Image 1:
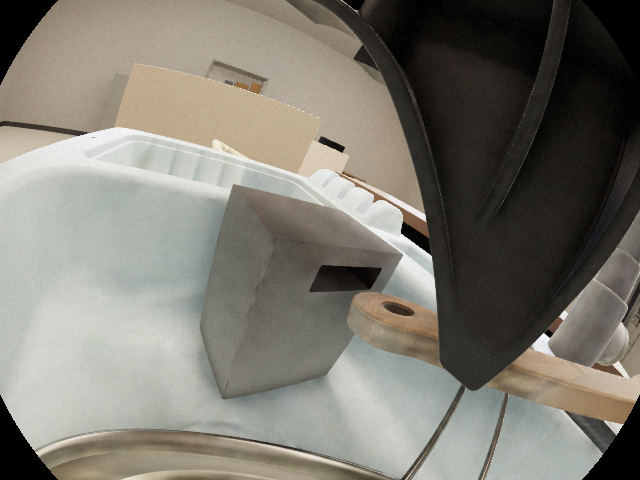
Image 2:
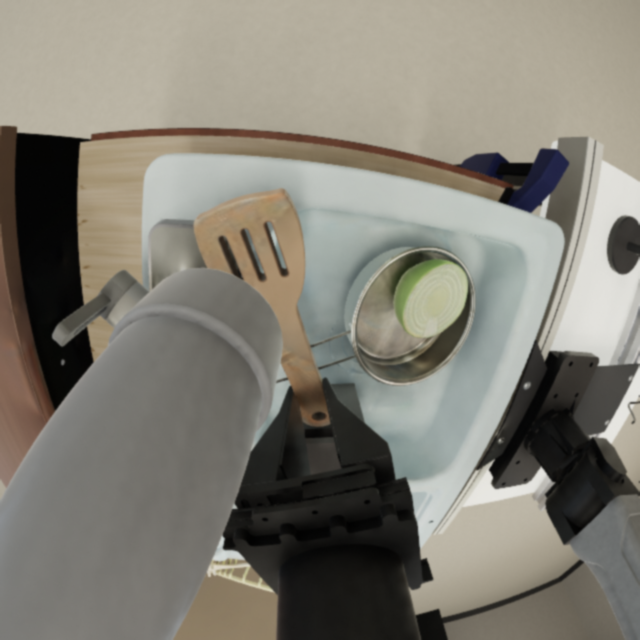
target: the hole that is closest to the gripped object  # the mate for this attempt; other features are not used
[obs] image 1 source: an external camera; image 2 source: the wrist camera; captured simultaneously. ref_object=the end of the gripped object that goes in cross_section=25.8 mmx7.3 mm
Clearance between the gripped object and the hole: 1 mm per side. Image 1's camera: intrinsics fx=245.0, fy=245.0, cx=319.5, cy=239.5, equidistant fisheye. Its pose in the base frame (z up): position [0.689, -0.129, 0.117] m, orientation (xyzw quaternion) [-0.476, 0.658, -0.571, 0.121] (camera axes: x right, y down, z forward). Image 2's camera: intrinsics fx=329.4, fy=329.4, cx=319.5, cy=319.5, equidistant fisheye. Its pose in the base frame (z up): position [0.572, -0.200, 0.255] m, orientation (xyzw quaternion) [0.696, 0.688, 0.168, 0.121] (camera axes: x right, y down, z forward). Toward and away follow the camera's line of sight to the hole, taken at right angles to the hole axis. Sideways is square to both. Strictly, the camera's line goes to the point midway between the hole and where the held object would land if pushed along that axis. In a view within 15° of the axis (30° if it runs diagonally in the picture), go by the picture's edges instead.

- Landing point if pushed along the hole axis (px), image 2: (323, 428)
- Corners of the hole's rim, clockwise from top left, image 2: (304, 429), (343, 427), (345, 436), (304, 438)
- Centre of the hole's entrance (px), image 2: (324, 432)
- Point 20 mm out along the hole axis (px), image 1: (393, 322)
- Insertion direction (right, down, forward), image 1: [-0.52, -0.49, 0.70]
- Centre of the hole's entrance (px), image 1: (349, 279)
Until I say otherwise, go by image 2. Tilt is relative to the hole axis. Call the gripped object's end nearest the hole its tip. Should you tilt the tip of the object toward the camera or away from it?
toward
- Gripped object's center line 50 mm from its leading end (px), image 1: (512, 366)
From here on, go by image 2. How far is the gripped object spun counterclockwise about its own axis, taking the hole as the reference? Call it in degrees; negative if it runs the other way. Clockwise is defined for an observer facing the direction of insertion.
-1
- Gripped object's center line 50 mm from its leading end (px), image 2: (304, 377)
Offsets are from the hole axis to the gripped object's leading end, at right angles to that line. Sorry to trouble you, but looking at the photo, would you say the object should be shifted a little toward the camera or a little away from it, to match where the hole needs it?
toward
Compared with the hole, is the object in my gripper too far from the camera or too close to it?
It's too far from the camera.
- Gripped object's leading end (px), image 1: (355, 303)
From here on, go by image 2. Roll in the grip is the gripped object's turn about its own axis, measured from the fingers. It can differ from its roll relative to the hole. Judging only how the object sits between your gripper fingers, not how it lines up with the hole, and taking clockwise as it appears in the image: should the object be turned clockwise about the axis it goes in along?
No
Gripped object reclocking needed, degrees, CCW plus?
+3°
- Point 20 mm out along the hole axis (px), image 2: (325, 410)
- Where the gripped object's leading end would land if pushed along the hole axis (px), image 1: (344, 291)
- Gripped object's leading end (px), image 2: (323, 422)
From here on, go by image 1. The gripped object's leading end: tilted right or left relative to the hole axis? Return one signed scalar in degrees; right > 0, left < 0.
-20
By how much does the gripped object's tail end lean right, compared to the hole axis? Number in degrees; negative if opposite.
+20
